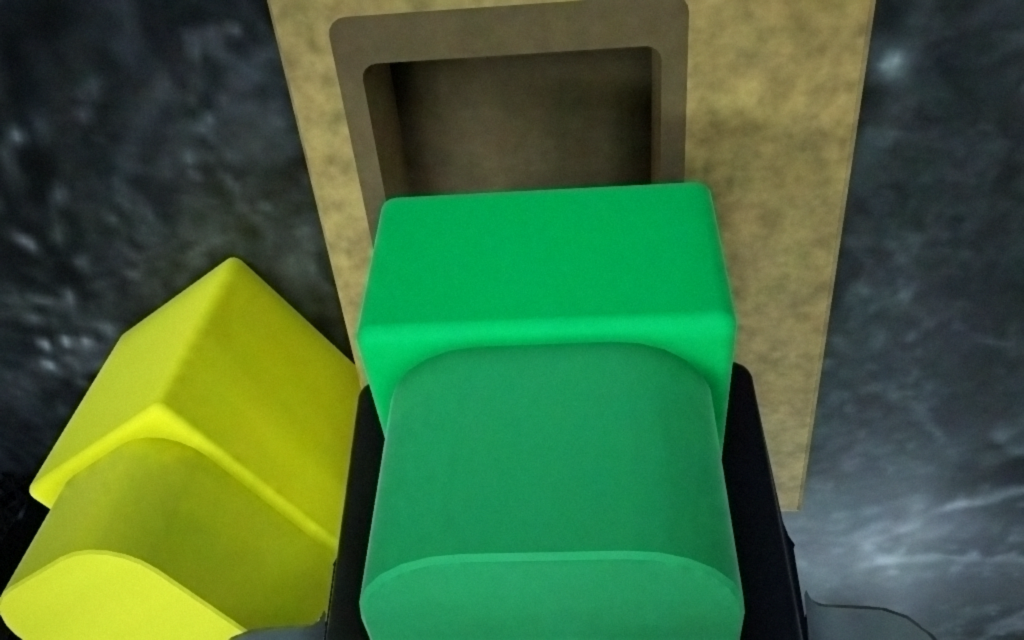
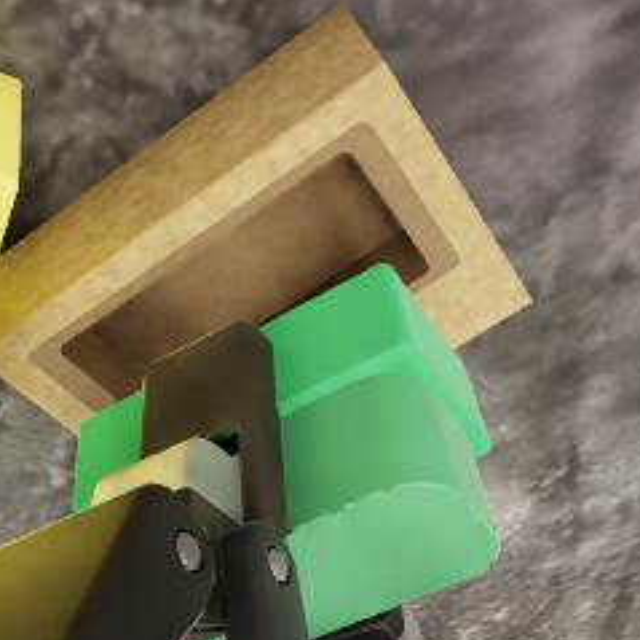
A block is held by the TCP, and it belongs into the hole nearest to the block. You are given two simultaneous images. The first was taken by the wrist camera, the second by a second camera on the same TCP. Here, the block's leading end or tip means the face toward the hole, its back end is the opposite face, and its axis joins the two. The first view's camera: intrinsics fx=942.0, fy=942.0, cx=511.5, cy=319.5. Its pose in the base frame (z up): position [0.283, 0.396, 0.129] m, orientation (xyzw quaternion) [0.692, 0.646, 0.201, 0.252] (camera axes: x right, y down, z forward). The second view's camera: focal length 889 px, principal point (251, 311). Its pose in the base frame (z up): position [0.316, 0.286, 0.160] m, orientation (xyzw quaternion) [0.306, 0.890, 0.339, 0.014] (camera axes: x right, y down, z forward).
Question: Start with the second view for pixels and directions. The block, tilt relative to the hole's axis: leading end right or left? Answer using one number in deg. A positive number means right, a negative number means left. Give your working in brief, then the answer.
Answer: Leading end at (270, 396)
30 mm back along its center line: (288, 542)
If it were straight, that would be at (308, 531)
The difference has a component of 23.2 px left
At about 6.5 px/mm, that's 23.2 / 6.5 = 3.6 mm
Its back end leans asin(3.6 / 30) = 7° that way, so its leading end points right
So: 7
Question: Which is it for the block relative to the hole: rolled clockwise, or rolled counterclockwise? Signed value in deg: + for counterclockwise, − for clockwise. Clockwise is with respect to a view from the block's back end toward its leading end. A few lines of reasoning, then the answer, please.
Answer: Across its leading end, its midline runs from (130, 466) to (429, 317)
Matched to the hole, that would run from (131, 466) to (428, 317)
So it's rolled about 0°
So: 0
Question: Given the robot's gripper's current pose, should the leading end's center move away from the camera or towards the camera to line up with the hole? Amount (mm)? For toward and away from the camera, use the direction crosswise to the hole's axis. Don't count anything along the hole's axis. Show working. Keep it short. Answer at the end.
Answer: The second view: leading end at (270, 396), hole at (247, 308)
The first view: leading end at (559, 404), hole at (530, 292)
Let g be the gap along the axis, d the offset away from the second view's camera, and s the offset to the right in the second view
s ≈ -0.5 mm
In the second view it looks 16.2 mm out along the axis: 0.63 g + 0.77 d = 16.2
In the first view it looks 4.2 mm across the axis (right is positive): 0.97 d + 0.26 s = 4.2
Solving: g = 20.3 mm, d = 4.5 mm
So: towards, 4.5 mm
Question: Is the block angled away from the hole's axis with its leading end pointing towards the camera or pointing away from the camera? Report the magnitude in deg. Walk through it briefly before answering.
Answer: Leading end at (270, 396)
30 mm back along its center line: (288, 542)
If it were straight, that would be at (308, 531)
The difference has a component of 6.5 px away from the camera
At about 3.95 px/mm, that's 6.5 / 3.95 = 1.6 mm
Its back end leans asin(1.6 / 30) = 3° that way, so its leading end points towards the camera
So: towards, 3°
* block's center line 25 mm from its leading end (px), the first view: (561, 597)
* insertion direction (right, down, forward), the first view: [0.05, -0.61, 0.79]
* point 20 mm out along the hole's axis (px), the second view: (267, 378)
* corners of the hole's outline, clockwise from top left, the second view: (56, 349), (347, 147), (432, 269), (166, 439)
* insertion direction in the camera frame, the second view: [-0.18, -0.61, 0.77]
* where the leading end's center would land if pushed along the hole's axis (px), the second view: (249, 326)
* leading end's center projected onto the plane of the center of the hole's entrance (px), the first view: (560, 303)
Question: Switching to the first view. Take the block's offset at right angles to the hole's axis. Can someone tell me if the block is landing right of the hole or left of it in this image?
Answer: It's landing right of it.
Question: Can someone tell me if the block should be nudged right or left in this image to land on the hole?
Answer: It should be nudged left.
